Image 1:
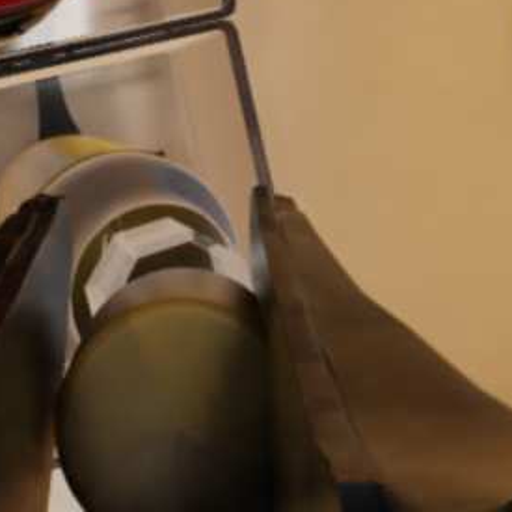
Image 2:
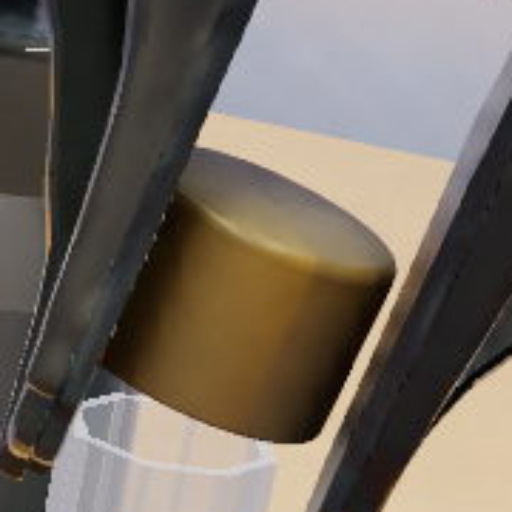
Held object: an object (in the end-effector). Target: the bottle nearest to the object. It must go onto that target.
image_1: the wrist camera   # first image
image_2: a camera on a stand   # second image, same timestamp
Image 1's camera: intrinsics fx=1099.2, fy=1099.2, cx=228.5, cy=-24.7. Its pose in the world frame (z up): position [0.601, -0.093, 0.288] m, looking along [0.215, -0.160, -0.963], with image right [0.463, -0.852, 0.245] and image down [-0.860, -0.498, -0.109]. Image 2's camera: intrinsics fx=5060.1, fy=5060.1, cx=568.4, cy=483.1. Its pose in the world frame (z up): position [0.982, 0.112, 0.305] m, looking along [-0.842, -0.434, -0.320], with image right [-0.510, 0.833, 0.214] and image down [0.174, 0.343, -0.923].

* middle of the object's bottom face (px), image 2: (193, 376)
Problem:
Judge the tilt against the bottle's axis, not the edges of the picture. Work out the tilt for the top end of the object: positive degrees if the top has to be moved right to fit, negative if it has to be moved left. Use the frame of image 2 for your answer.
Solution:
-13°
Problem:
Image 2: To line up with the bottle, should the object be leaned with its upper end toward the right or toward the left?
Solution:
Its upper end should be leaned toward the left.
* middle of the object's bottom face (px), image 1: (183, 377)
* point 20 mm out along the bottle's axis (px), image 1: (219, 347)
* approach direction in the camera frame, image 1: [-0.25, 0.11, 0.96]
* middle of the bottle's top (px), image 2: (171, 433)
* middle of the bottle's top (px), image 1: (182, 313)
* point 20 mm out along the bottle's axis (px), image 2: (211, 238)
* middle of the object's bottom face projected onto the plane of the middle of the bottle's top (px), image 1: (177, 370)
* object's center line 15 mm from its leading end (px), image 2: (257, 241)
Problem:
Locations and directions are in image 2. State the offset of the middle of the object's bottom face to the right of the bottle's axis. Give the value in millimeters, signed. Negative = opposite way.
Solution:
1.0
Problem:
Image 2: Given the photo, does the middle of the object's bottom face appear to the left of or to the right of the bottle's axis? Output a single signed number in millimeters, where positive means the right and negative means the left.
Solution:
1.0
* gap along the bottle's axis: 3.8 mm
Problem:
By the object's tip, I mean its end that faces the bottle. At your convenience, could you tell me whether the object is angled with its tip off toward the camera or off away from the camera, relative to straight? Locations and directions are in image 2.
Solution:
Toward
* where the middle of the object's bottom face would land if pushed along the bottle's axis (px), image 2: (186, 413)
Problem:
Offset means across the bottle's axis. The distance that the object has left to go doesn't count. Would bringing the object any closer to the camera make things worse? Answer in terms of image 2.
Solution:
No
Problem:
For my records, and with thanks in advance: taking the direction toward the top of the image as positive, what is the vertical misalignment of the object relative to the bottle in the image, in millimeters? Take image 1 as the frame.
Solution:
-7.0 mm
